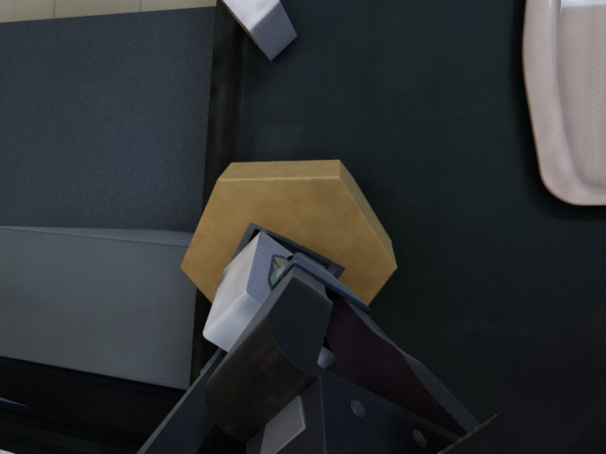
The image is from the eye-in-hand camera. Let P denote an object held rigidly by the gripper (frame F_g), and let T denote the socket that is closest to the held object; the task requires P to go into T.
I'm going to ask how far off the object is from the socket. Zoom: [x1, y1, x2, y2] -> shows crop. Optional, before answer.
[200, 130, 430, 360]
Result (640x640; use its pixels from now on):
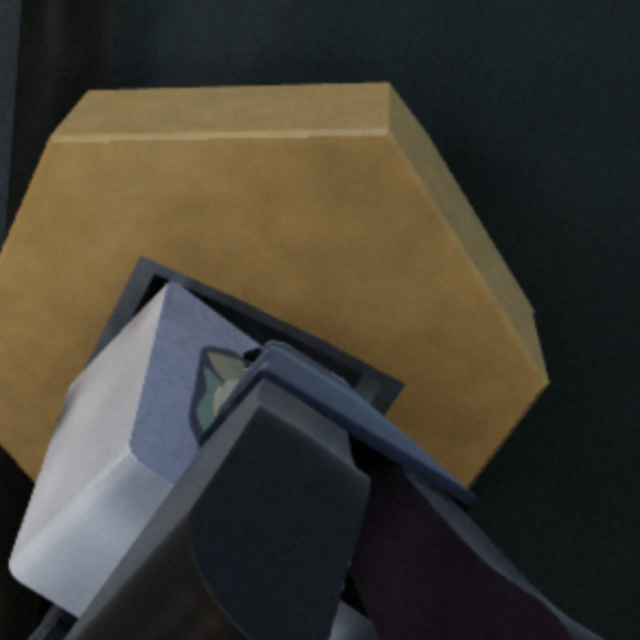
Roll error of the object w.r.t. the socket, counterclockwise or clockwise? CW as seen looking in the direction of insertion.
clockwise
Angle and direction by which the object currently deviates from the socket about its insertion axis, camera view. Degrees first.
14.6° clockwise
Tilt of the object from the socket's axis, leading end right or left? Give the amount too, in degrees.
4.1° left
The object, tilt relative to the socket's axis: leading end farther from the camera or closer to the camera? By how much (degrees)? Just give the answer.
0.2° closer
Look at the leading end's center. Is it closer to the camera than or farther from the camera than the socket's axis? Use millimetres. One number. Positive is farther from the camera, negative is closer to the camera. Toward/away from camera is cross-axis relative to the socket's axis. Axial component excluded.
-7
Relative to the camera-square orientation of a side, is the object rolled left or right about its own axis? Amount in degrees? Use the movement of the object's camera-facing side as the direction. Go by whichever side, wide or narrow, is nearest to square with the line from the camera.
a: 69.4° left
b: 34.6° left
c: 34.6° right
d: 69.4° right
c
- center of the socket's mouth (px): x=238, y=385
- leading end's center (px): x=226, y=406
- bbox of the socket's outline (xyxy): [95, 270, 384, 488]
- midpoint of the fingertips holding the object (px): x=230, y=475
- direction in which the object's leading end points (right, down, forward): [0.02, -0.47, 0.88]
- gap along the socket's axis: 17 mm
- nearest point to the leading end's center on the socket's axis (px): x=222, y=450
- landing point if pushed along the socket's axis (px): x=241, y=343
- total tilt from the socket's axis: 4.2°
